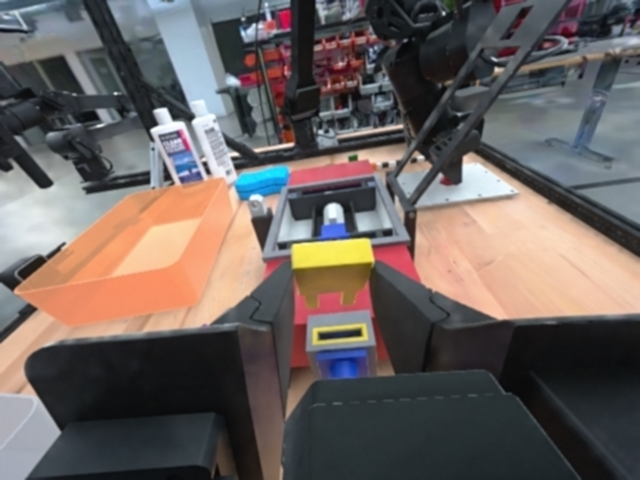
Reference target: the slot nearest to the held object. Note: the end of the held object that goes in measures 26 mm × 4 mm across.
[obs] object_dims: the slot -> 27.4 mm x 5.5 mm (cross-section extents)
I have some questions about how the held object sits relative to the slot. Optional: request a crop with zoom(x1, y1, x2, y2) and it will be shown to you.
zoom(230, 190, 430, 390)
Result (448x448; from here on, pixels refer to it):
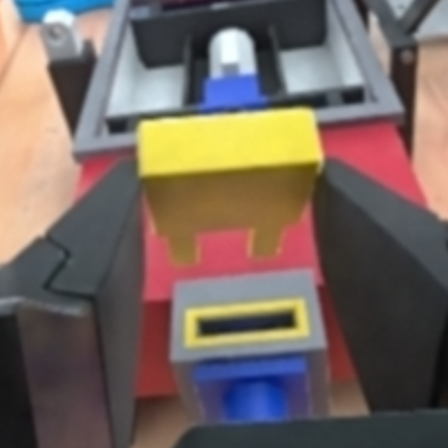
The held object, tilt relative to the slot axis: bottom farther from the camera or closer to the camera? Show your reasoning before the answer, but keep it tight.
If it were straight, the held object would be seen about 42° from end-on
It's seen about 18° from end-on
Its top leans 42 - 18 = 24° closer to the camera, so its bottom points farther from the camera
Answer: farther
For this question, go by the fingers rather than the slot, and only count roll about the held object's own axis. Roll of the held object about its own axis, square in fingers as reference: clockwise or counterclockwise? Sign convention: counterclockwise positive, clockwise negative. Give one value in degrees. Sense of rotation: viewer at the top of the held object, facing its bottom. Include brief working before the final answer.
Across its bottom, its midline runs from (174, 263) to (272, 254)
Square in the fingers, that would run from (174, 261) to (272, 256)
So it's rolled about 2° counterclockwise
Answer: 2
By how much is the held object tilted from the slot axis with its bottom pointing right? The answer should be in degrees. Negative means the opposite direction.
-5
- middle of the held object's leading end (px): (223, 258)
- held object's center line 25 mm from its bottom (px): (225, 221)
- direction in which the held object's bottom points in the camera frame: [0.02, 0.53, 0.85]
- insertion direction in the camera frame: [0.16, 0.81, 0.56]
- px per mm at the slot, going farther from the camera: 3.1
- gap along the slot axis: 28.7 mm
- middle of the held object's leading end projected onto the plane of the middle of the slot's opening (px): (237, 328)
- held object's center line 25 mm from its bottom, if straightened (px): (208, 184)
